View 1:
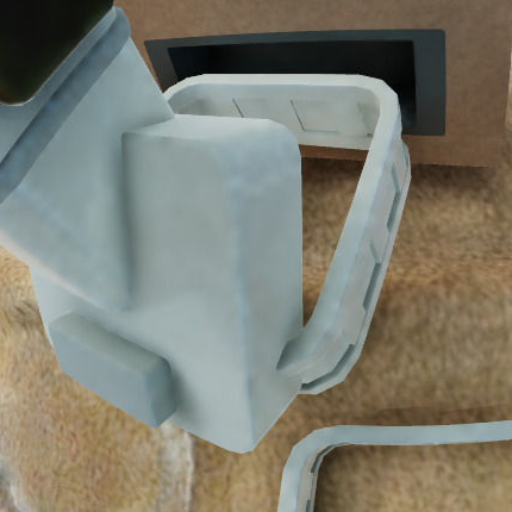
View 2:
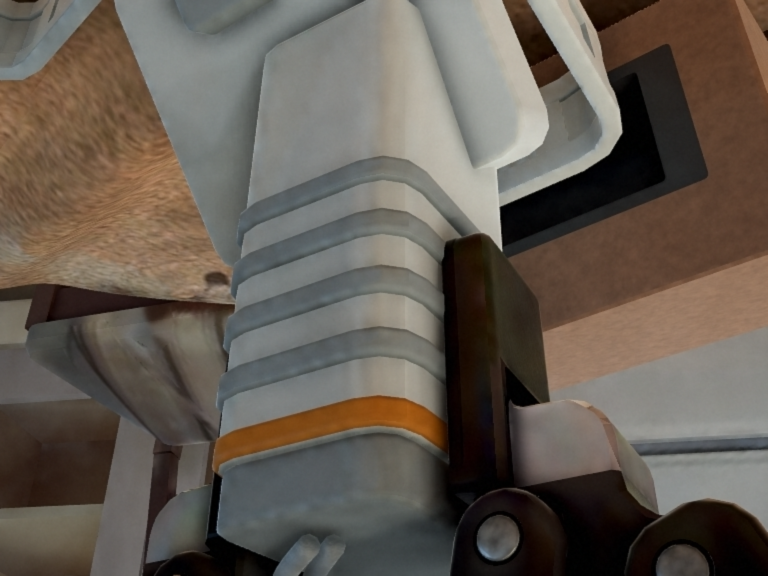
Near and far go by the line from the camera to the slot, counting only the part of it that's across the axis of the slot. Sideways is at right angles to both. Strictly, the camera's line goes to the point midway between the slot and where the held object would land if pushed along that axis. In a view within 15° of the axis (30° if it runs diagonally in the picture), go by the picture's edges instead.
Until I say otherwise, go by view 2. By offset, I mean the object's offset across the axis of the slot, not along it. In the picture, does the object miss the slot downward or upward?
It misses upward in the picture.
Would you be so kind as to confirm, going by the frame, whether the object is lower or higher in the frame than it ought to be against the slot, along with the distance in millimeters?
Higher, 0.9 mm
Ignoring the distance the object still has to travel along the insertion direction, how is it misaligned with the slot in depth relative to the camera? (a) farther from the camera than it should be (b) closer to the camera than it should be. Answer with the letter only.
a
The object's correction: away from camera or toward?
Toward the camera.
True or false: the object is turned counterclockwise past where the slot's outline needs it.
True
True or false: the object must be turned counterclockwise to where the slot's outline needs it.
False
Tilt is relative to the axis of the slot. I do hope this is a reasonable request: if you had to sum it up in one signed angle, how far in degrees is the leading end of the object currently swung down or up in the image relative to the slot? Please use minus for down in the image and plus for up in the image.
-11°
